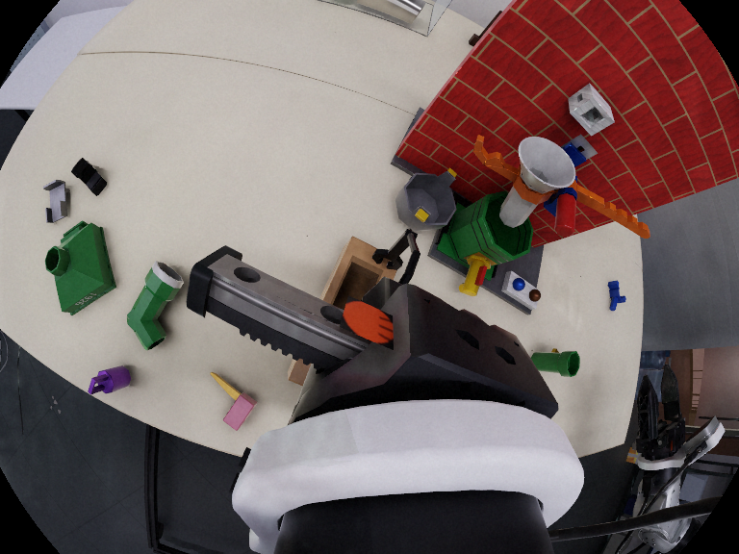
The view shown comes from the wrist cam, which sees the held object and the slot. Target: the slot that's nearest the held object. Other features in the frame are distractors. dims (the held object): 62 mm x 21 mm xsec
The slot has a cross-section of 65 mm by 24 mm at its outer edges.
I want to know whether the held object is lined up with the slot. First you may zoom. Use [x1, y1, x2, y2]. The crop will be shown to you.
[290, 240, 460, 410]
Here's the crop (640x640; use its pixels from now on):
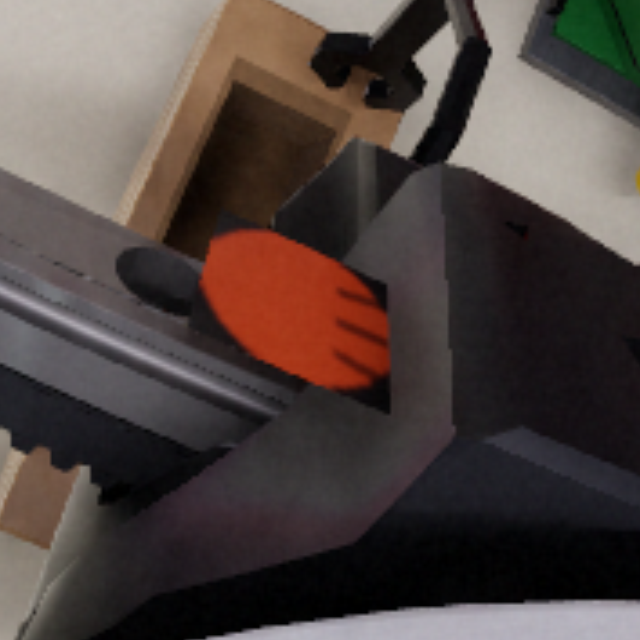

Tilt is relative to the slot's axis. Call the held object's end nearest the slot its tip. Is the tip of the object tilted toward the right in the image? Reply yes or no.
yes

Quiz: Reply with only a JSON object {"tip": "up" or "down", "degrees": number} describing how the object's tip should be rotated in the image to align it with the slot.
{"tip": "up", "degrees": 7}

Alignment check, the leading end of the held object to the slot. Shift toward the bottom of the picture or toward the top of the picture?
down

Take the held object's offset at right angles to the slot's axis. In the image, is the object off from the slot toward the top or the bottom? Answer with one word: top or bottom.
top

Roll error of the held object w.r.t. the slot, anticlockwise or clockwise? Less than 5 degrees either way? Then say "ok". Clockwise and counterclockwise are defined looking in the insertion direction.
ok
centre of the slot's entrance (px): (223, 250)
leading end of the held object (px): (297, 219)
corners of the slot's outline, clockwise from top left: (234, 79), (337, 130), (213, 425), (102, 377)
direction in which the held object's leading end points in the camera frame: [-0.25, 0.26, 0.93]
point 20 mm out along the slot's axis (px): (247, 244)
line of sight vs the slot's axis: 13 degrees

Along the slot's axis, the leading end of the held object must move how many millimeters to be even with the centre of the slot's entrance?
Can't tell exactly when looking along the axis: roughly 0 to 17 mm. A look from the side would help.
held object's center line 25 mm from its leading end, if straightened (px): (340, 208)
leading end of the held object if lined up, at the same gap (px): (240, 246)
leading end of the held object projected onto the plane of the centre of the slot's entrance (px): (277, 225)
